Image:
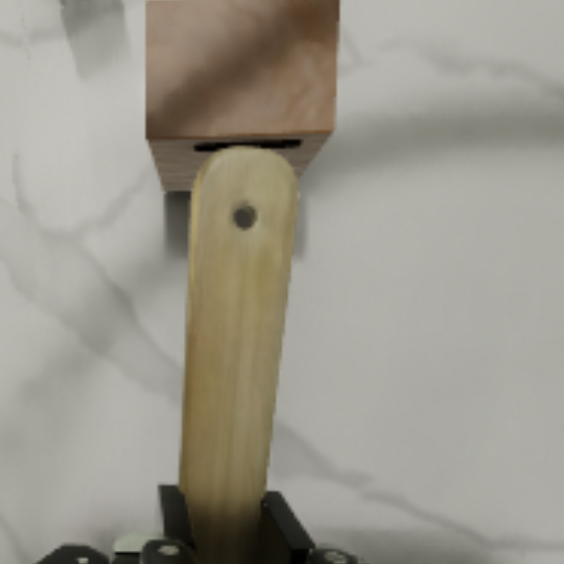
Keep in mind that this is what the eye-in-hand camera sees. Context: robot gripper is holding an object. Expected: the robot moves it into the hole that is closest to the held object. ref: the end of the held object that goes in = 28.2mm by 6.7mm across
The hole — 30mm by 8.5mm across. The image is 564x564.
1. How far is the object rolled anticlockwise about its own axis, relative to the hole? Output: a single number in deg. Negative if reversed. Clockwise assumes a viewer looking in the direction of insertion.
-8

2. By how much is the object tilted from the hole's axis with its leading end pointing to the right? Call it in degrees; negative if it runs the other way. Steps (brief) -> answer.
Leading end at (248, 148)
50 mm back along its center line: (231, 339)
If it were straight, that would be at (244, 340)
The difference has a component of 13.2 px to the left
At about 3.7 px/mm, that's 13.2 / 3.7 = 3.6 mm
Its rear end leans asin(3.6 / 50) = 4° that way, so its leading end points to the right
Answer: 4
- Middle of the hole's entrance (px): (247, 145)
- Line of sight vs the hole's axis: 75 degrees
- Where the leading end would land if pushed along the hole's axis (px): (249, 132)
